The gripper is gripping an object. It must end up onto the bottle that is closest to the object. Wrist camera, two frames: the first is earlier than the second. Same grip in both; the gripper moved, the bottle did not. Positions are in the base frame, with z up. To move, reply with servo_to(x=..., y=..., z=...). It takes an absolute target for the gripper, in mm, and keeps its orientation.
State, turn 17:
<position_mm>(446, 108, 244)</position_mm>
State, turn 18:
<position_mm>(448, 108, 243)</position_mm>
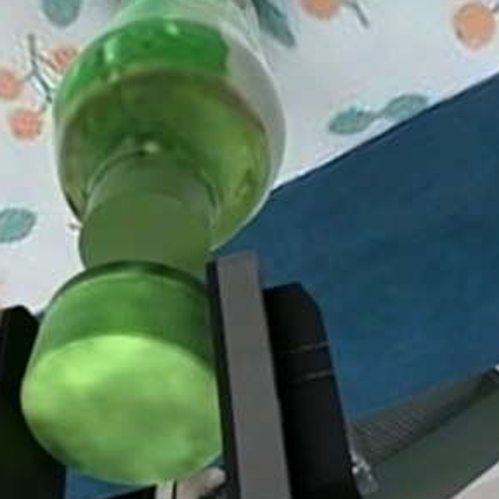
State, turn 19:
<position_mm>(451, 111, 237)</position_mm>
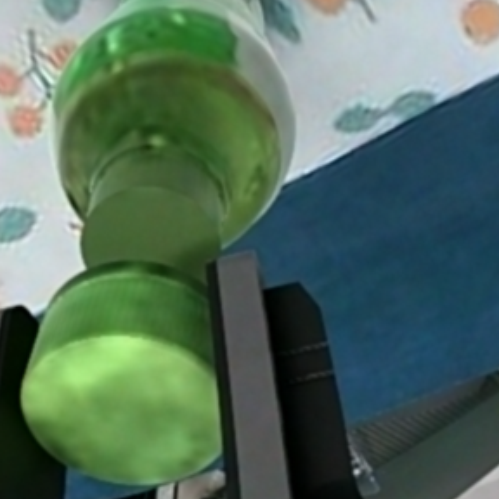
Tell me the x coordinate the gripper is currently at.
451
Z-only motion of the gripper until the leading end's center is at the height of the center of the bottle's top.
servo_to(x=451, y=111, z=216)
